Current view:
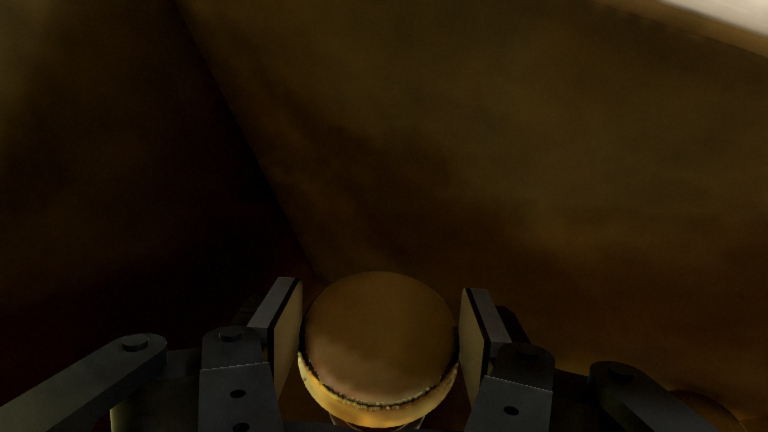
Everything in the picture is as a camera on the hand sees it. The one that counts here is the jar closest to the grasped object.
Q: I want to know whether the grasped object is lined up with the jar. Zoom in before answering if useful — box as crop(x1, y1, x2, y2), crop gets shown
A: crop(290, 192, 530, 432)
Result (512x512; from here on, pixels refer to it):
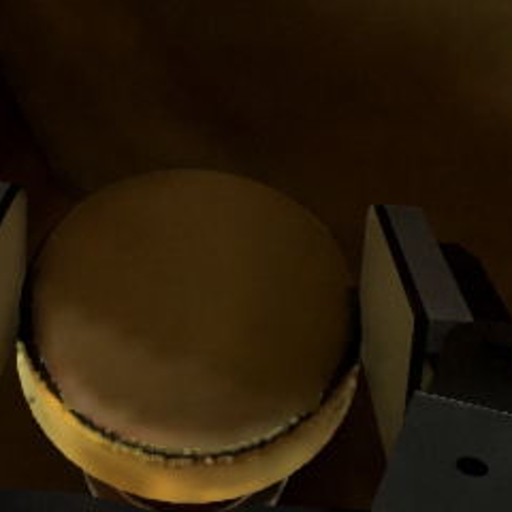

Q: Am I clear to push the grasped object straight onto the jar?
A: No. Swing the grasped object's rear end 15° down in the image, pivoting on its leading end. Shift the grasped object 6.9 mm up in the image. Then slide it straight on.
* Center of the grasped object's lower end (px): x=189, y=336
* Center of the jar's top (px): x=186, y=397
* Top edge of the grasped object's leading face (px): x=188, y=201
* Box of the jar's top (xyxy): [85, 298, 289, 507]
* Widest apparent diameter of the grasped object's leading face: 342 px
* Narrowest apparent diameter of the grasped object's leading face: 302 px
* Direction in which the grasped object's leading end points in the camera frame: [-0.04, 0.72, 0.69]
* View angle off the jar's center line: 13°

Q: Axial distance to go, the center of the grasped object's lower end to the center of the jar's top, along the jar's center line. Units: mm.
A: Unclear when looking along the axis: about 64 to 89 mm. A side view would help.
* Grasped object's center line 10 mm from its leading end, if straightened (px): x=189, y=316
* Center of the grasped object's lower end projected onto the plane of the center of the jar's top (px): x=188, y=432
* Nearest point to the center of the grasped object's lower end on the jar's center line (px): x=186, y=291
